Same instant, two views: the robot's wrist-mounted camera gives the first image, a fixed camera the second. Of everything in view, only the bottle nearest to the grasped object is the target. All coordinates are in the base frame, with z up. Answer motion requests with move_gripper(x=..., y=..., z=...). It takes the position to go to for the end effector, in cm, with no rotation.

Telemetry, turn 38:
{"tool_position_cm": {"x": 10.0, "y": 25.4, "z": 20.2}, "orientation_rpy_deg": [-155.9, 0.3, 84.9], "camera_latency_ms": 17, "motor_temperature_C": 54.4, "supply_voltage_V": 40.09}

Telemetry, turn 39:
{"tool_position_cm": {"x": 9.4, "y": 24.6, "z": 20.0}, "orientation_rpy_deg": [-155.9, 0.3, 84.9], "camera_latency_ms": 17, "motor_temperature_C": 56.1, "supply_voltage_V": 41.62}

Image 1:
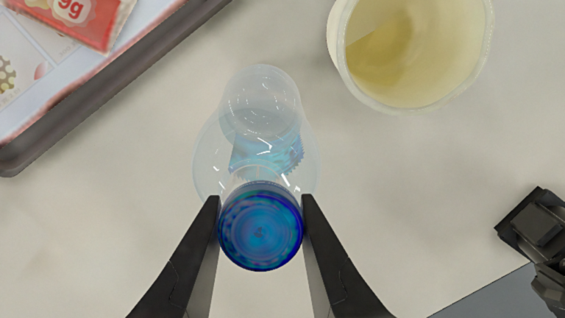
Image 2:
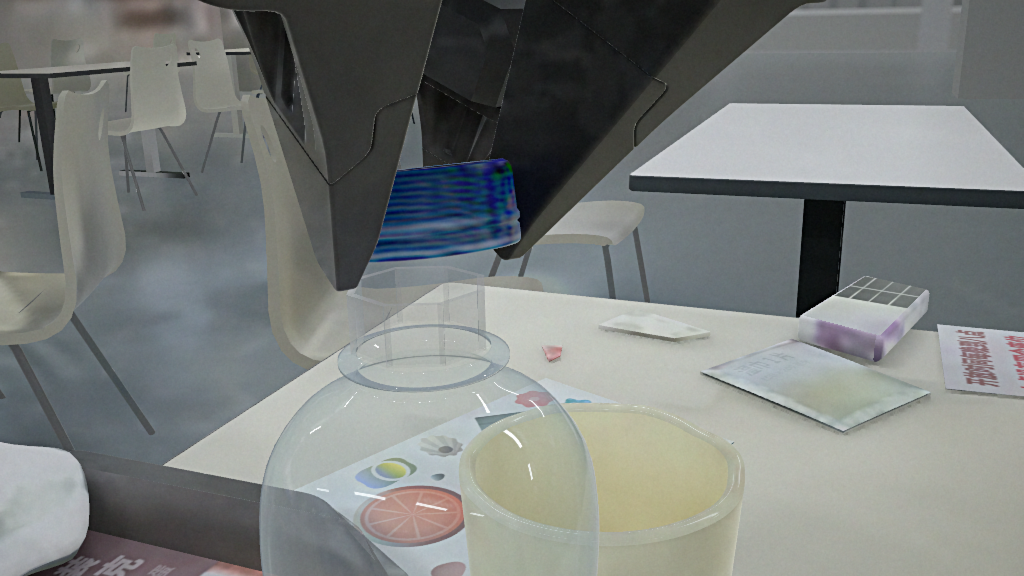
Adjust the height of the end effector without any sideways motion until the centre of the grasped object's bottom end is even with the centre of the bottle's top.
move_gripper(x=9.4, y=24.6, z=19.3)
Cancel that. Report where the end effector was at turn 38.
{"x": 10.0, "y": 25.4, "z": 20.2}
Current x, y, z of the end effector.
{"x": 9.4, "y": 24.6, "z": 20.0}
